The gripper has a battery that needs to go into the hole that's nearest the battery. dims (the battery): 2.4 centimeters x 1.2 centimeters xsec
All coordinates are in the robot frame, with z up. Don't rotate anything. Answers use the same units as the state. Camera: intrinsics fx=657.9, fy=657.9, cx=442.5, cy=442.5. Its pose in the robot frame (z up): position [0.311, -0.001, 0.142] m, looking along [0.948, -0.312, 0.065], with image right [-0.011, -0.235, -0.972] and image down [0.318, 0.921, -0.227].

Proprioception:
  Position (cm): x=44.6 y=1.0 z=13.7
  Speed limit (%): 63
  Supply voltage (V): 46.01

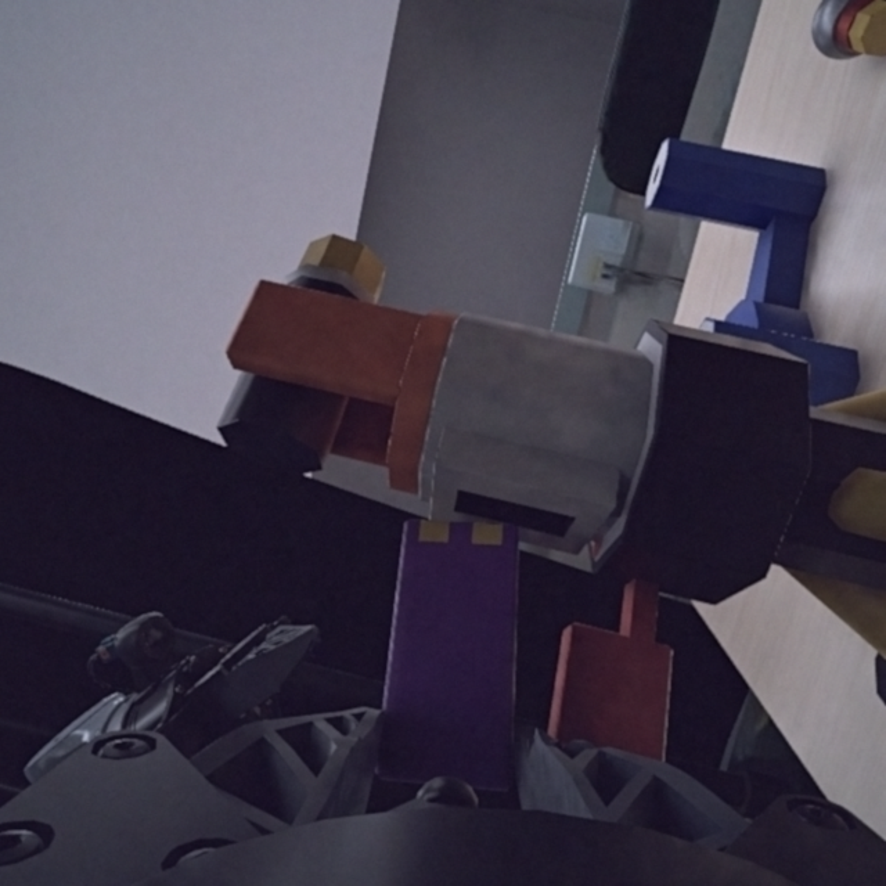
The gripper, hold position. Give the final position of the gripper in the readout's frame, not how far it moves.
x=44.6 y=1.0 z=13.7
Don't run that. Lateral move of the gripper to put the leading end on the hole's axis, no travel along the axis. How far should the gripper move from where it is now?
x=-0.3 y=0.0 z=-1.0
